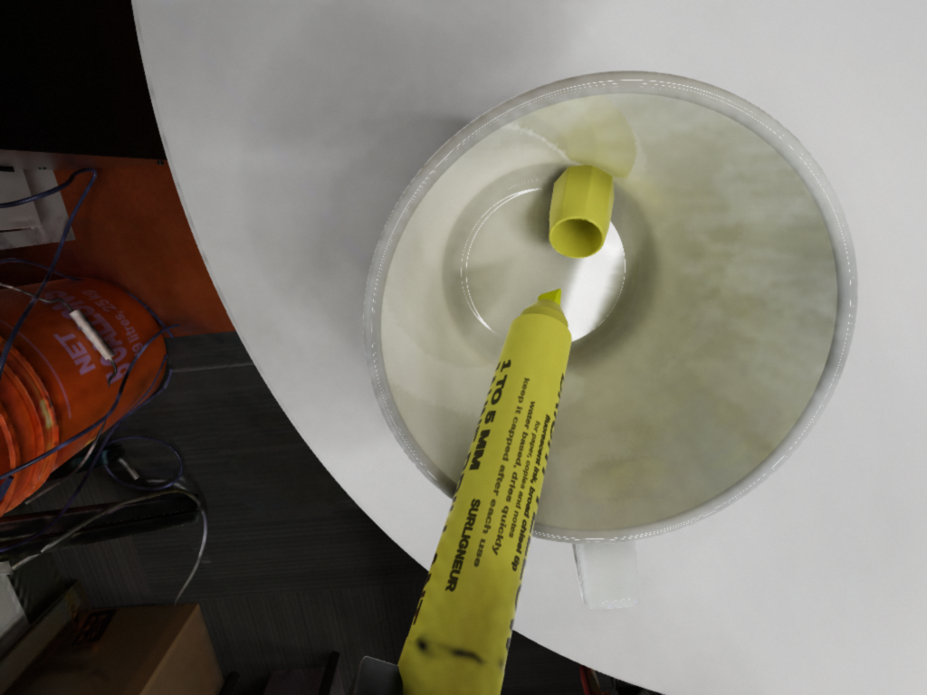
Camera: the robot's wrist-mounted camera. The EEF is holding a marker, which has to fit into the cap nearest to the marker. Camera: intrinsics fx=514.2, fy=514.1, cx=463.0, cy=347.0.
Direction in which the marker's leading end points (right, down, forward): [0.29, -0.77, 0.56]
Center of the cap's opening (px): [576, 238]
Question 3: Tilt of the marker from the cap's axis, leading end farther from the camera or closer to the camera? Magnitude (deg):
1° farther
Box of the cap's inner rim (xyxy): [551, 218, 602, 256]
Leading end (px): [554, 289]
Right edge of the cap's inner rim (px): [602, 241]
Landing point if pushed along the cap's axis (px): [563, 236]
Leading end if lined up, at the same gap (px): [568, 291]
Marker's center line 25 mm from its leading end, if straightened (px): [540, 365]
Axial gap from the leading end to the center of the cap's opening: 21.2 mm
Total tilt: 4°
